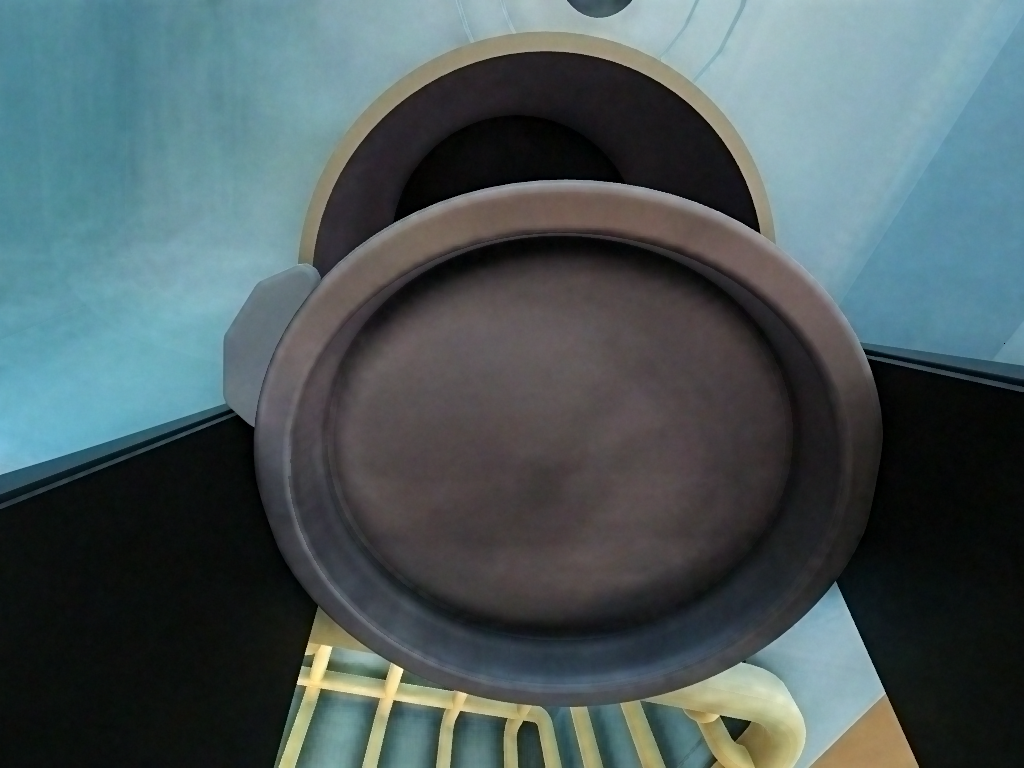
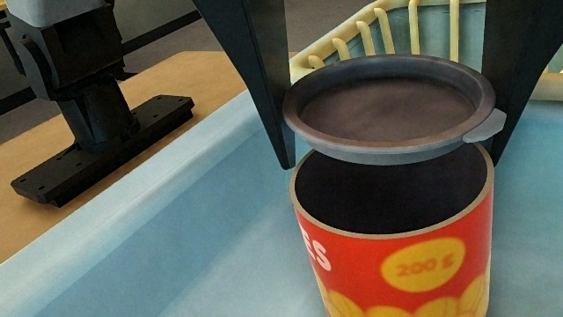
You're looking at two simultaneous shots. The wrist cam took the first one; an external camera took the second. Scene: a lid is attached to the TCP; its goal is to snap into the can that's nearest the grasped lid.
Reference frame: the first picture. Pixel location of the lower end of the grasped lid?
(553,468)
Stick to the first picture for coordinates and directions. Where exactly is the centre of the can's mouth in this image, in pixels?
(540,318)
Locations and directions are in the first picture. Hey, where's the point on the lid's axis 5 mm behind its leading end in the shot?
(554,493)
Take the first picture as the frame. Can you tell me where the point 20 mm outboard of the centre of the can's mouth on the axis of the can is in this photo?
(563,379)
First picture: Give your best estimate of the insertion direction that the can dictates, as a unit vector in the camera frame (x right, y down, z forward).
[-0.05, -0.42, 0.91]
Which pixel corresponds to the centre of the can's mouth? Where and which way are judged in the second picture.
(385,170)
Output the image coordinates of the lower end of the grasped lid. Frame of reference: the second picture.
(383,115)
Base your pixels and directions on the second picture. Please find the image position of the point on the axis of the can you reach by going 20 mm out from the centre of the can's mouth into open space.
(377,114)
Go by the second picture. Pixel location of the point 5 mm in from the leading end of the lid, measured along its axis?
(383,101)
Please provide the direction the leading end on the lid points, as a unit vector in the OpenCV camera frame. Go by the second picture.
[0.15, 0.82, 0.55]
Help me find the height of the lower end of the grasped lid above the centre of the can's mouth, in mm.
11.3
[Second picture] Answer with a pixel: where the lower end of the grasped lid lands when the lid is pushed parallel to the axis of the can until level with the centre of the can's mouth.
(386,144)
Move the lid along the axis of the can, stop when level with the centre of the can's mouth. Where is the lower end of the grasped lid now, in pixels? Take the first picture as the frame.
(543,424)
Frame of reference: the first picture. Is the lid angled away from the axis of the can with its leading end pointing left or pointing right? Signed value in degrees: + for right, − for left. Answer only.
5.0
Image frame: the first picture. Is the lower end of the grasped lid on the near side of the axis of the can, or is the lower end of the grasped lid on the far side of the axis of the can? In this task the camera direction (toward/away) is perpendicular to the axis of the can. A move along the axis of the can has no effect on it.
far side
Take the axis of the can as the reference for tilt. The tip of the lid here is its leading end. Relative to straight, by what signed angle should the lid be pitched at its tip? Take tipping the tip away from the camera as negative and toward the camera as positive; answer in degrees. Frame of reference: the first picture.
+2.8°
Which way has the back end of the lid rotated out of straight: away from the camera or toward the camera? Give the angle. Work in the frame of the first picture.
Toward the camera, 2.8°
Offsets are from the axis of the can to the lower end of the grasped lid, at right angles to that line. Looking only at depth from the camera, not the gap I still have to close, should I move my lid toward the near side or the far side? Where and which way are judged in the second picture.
Toward the near side.
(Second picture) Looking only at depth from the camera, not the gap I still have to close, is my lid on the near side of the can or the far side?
It's on the far side.
